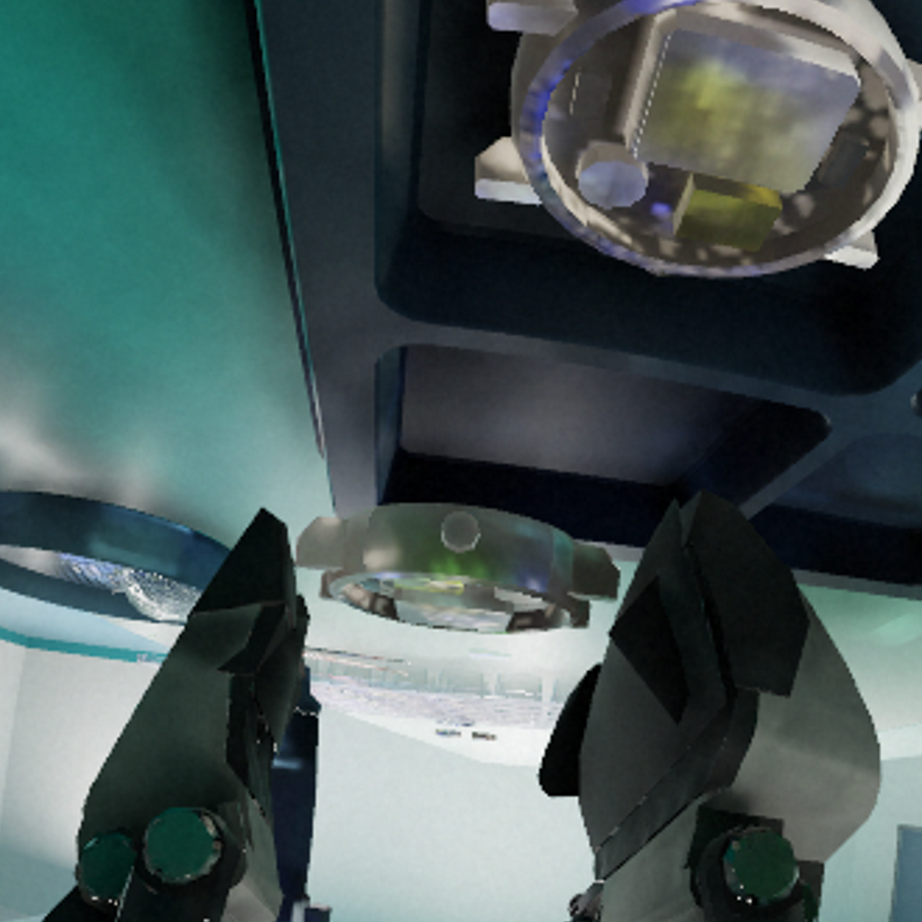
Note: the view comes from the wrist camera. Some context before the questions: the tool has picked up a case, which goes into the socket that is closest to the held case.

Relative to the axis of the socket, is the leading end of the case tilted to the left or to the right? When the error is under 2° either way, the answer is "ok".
ok
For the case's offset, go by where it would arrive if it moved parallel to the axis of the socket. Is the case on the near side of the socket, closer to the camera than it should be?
Yes
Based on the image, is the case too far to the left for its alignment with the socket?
Yes
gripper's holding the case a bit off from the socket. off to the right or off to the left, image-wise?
to the left
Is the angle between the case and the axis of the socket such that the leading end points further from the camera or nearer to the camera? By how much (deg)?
nearer, 1°
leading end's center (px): (460, 541)
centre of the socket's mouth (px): (572, 473)
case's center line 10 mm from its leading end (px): (453, 609)
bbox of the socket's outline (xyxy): [378, 340, 846, 552]
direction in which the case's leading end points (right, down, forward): [0.13, -0.96, 0.24]
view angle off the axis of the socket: 66°
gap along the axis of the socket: 15 mm
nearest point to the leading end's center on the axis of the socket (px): (568, 563)
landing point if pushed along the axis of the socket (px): (469, 447)
